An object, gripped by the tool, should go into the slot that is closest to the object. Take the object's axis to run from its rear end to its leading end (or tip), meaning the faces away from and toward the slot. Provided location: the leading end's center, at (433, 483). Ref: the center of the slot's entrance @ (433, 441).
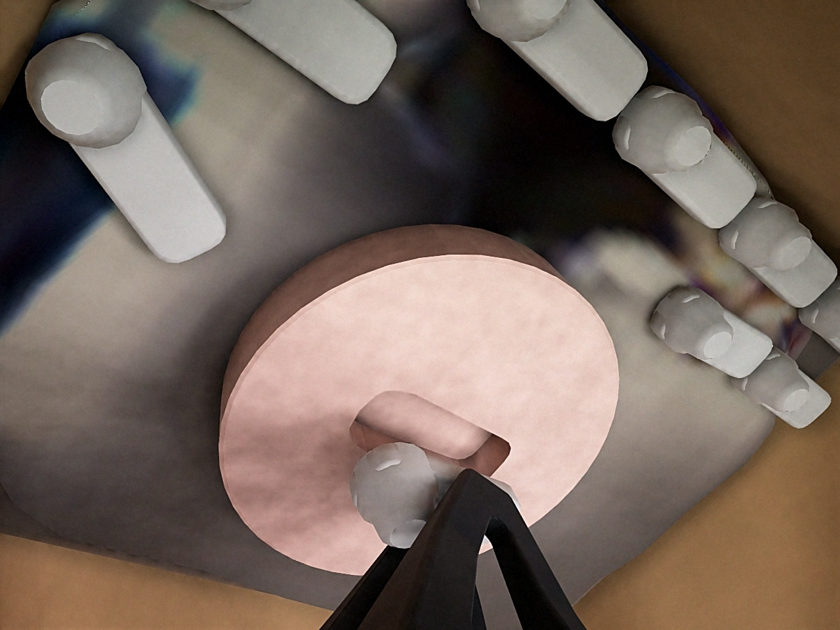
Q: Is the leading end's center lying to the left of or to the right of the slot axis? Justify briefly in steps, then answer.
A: Leading end at (433, 483), slot at (433, 441)
Gap along the axis ≈ 13.9 mm
Pushed straight in, it lands at (419, 445)
Its miss has a component of 14.3 px to the left
Scale that way ≈ 3.71 px/mm
Offset = 14.3 / 3.71 = 3.9 mm
Answer: Left
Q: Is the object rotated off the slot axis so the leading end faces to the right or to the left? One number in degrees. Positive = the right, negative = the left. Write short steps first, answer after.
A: Leading end at (433, 483)
10 mm back along its center line: (445, 515)
If it were straight, that would be at (444, 514)
The difference has a component of 1.0 px to the right
At about 4.24 px/mm, that's 1.0 / 4.24 = 0.2 mm
Its rear end leans asin(0.2 / 10) = 1° that way, so its leading end points to the left
Answer: -1
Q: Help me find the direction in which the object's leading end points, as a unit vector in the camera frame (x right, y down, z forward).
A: [-0.27, -0.51, 0.81]
